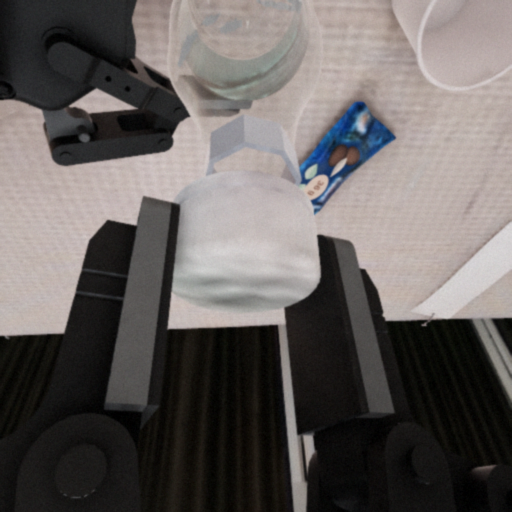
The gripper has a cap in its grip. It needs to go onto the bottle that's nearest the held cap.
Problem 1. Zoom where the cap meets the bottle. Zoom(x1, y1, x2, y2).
zoom(40, 50, 330, 340)
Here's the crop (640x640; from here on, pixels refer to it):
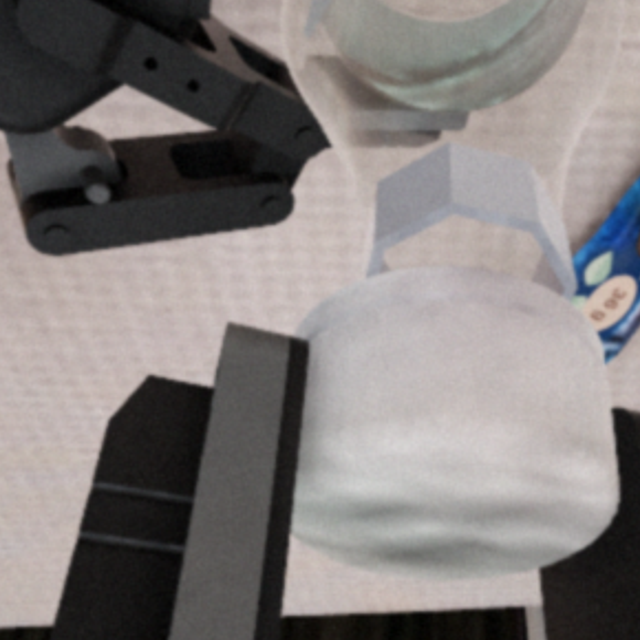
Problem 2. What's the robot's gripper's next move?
Swing the cap's rear end 12.9° nearer to the camera, pivoting on its leading end. Move the cap 2.3 mm to the right and 4.3 mm further from the camera. Then guide it straight on.
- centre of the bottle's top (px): (466, 300)
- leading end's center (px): (447, 371)
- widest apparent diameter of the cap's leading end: 314 px
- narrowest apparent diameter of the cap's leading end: 183 px
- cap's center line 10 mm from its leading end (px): (447, 457)
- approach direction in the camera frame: [-0.04, -0.74, 0.67]
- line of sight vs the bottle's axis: 37.2°
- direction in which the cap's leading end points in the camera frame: [-0.01, -0.87, 0.49]
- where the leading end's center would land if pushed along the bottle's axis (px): (445, 270)
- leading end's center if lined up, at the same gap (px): (471, 401)
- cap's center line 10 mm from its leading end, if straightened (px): (449, 443)
